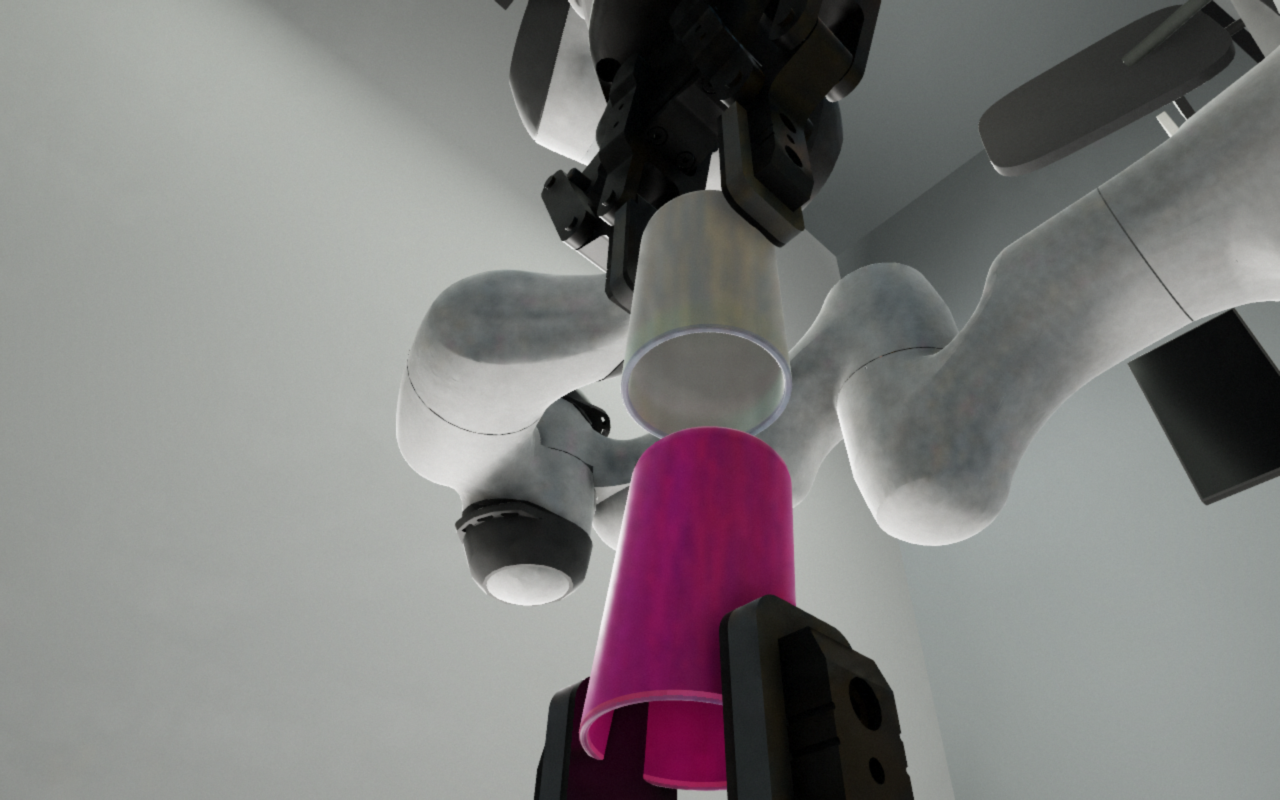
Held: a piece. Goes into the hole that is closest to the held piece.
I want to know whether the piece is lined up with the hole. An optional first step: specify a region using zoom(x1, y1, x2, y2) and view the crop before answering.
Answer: zoom(400, 200, 1000, 800)
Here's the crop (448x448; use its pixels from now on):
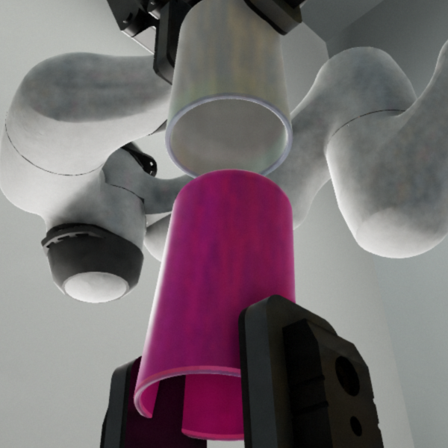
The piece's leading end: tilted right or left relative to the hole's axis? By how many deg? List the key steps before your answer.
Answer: Leading end at [232, 201]
50 mm back along its center line: [227, 394]
If it were straight, that would be at [241, 397]
The difference has a component of 14.0 px left
At about 5.06 px/mm, that's 14.0 / 5.06 = 2.8 mm
Its tail end leans asin(2.8 / 50) = 3° that way, so its leading end points right
Answer: Right, 3°
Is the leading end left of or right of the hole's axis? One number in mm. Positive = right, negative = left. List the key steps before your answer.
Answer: Leading end at [232, 201], hole at [228, 143]
Gap along the axis ≈ 22.5 mm
Pushed straight in, it lands at [230, 139]
Its miss has a component of 2.0 px right
Scale that way ≈ 3.58 px/mm
Offset = 2.0 / 3.58 = 0.6 mm
Answer: +0.6
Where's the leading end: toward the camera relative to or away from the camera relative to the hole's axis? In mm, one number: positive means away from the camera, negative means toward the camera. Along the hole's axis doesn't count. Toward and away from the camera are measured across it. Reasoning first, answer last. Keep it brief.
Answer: Leading end at [232, 201], hole at [228, 143]
Gap along the axis ≈ 22.5 mm
Pushed straight in, it lands at [230, 139]
Its miss has a component of 3.8 px toward the camera
Scale that way ≈ 2.51 px/mm
Offset = 3.8 / 2.51 = 1.5 mm
Answer: -1.5
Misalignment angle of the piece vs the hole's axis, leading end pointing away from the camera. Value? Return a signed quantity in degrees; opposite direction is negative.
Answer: +2
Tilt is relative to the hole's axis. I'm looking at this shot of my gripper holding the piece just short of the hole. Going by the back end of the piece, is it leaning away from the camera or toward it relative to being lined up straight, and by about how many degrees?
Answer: Toward the camera, 2°
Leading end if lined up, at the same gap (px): [230, 205]
